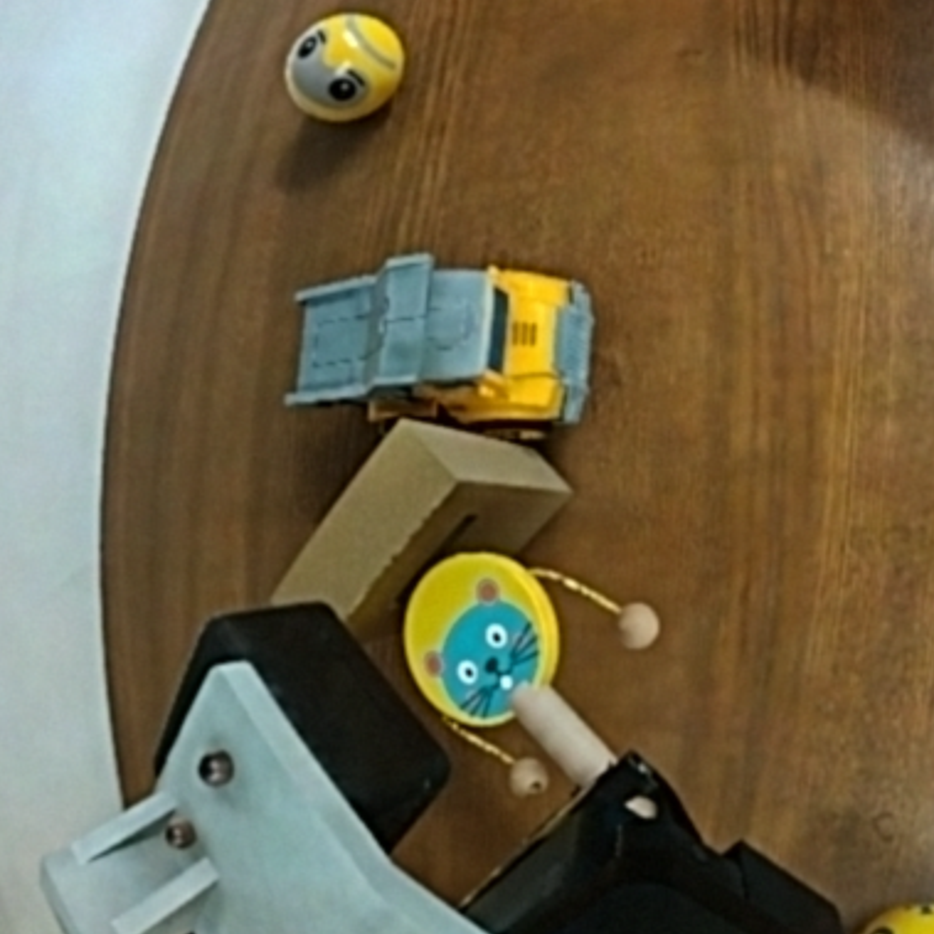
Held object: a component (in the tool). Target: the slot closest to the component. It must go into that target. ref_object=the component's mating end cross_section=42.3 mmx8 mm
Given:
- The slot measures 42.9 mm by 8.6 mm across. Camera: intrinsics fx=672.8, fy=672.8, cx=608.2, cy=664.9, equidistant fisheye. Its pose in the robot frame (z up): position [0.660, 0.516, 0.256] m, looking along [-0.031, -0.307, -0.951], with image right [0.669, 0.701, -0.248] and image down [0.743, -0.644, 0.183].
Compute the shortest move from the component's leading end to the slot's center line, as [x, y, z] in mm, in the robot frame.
[0.0, 3.7, -4.1]
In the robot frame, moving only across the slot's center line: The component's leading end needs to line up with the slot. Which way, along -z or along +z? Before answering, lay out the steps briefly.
Move right ≈ 5.0 mm, along [0.00, 0.91, -0.41]
Move to the far side ≈ 2.3 mm, along [0.00, -0.41, -0.91]
z: 5.0 × -0.41 + 2.3 × -0.91 = -4.1 mm
=> -z
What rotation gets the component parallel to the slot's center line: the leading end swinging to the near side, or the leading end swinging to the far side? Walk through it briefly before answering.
If it were straight, the component would be seen about 73° from end-on
It's seen about 65° from end-on
Its tail end leans 73 - 65 = 8° to the near side, so its leading end points to the far side
=> Near side
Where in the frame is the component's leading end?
(426, 582)
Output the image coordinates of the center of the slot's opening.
(431, 563)
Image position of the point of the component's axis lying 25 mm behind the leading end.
(476, 638)
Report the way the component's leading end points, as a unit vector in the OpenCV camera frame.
[-0.68, -0.71, 0.16]
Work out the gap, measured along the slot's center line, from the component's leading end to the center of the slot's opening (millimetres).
4.5
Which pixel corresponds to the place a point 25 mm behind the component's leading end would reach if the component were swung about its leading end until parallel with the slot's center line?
(477, 641)
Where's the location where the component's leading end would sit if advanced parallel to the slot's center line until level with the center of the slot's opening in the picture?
(417, 571)
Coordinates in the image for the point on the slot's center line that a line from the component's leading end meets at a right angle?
(439, 573)
